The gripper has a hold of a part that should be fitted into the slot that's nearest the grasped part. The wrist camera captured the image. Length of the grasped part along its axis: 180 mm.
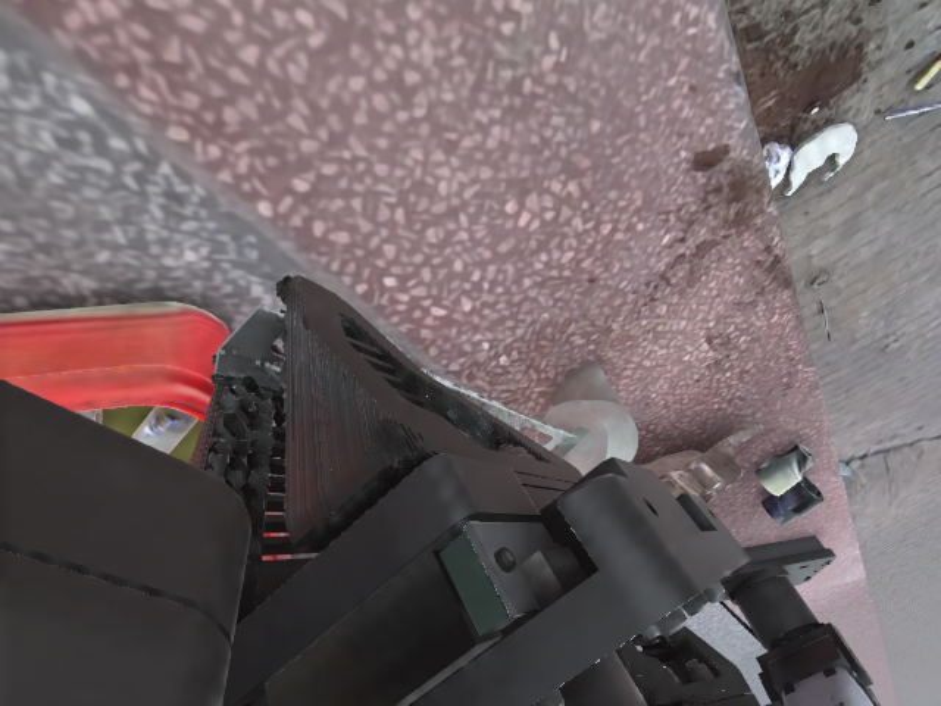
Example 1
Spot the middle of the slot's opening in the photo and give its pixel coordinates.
(571, 440)
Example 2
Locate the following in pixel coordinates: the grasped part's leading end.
(558, 447)
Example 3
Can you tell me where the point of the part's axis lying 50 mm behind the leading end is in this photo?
(512, 431)
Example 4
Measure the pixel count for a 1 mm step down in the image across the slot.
2.0
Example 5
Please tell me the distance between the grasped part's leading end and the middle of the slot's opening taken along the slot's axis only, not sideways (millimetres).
6.9 mm
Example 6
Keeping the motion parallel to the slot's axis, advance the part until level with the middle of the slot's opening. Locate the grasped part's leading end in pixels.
(565, 446)
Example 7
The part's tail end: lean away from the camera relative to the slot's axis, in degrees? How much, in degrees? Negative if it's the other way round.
-9.4
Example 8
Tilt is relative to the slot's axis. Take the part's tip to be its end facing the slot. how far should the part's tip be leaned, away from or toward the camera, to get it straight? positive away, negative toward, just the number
-9.4°
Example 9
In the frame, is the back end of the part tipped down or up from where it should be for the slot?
up
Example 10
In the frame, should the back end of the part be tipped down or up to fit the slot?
down
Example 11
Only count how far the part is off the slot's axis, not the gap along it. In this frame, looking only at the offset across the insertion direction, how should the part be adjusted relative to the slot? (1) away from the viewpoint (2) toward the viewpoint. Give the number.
2
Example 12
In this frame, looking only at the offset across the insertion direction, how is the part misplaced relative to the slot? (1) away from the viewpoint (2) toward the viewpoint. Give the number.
1
